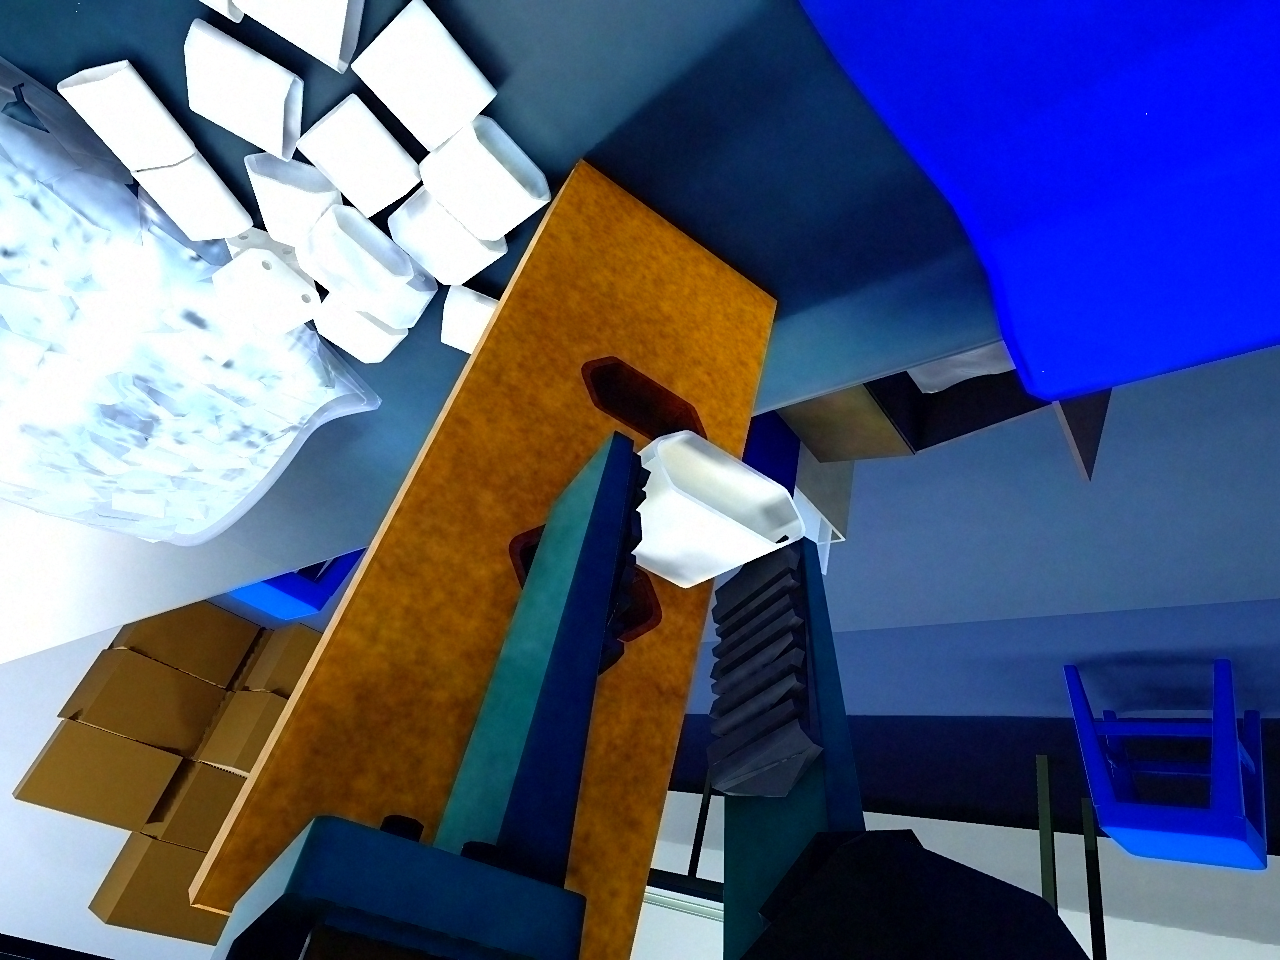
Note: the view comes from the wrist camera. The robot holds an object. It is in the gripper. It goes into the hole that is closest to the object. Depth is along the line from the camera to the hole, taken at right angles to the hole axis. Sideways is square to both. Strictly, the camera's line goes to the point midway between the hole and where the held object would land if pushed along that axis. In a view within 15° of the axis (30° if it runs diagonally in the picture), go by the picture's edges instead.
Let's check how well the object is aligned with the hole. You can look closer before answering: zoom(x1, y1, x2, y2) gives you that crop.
zoom(440, 420, 800, 780)
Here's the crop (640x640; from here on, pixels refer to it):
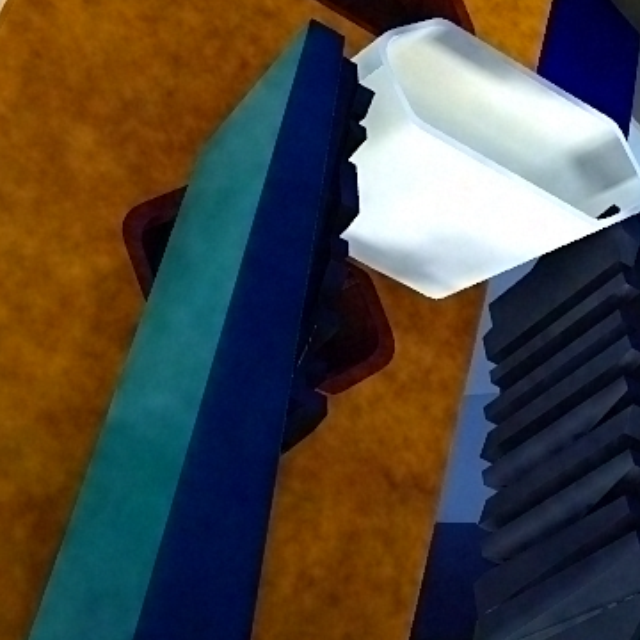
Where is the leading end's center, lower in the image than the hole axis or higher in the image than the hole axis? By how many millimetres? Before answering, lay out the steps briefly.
Leading end at (366, 212), hole at (264, 289)
Gap along the axis ≈ 29.7 mm
Pushed straight in, it lands at (258, 272)
Its miss has a component of 17.7 px up in the image
Scale that way ≈ 7.1 px/mm
Offset = 17.7 / 7.1 = 2.5 mm
So: higher, 2.5 mm
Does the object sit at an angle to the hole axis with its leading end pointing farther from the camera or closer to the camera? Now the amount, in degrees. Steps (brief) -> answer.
Leading end at (366, 212)
30 mm back along its center line: (513, 127)
If it were straight, that would be at (515, 130)
The difference has a component of 0.4 px closer to the camera
At about 6.94 px/mm, that's 0.4 / 6.94 = 0.1 mm
Its back end leans asin(0.1 / 30) = 0° that way
So: 0 degrees
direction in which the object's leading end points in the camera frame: [-0.50, 0.36, 0.78]
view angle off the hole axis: 31 degrees
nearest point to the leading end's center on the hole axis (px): (374, 231)
